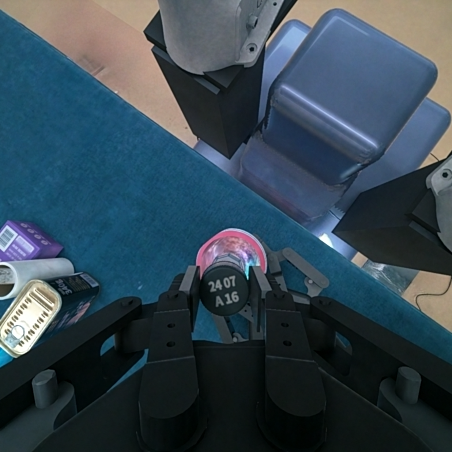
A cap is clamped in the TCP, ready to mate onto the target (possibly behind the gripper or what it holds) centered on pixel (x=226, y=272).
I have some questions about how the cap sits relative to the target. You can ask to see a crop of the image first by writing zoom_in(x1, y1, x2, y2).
zoom_in(160, 230, 260, 330)
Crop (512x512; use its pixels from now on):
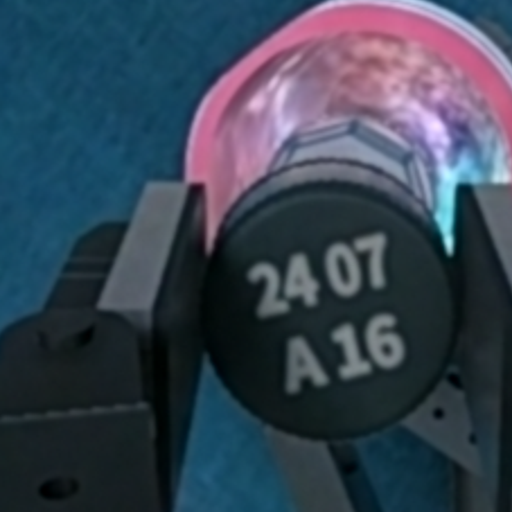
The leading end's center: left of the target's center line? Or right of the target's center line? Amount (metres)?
0.0000 m
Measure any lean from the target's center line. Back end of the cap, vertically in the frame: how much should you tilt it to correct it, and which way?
3°, up
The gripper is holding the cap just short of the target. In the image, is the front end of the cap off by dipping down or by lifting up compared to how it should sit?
up
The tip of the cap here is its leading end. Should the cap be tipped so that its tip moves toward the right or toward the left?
Its tip should move toward the right.
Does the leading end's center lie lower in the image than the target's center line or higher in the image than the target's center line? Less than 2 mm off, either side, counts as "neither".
Lower
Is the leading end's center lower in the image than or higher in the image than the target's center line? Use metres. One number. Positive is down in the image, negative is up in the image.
0.0055
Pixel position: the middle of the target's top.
[338, 216]
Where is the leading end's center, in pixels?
[328, 276]
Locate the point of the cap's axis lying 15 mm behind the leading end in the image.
[330, 306]
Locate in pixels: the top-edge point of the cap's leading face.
[328, 154]
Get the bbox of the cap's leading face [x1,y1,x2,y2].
[207, 154, 450, 398]
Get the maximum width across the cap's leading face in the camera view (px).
244 px
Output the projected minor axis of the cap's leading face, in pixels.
241 px
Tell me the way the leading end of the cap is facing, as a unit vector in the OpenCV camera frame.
[-0.02, 0.01, 1.00]
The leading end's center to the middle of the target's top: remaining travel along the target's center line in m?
Can't tell exactly from nearly end-on: probably 0.0040 to 0.0230 m. A side view would help.
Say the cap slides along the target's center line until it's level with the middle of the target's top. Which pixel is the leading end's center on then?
[338, 256]
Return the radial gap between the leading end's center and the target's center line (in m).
0.0055 m
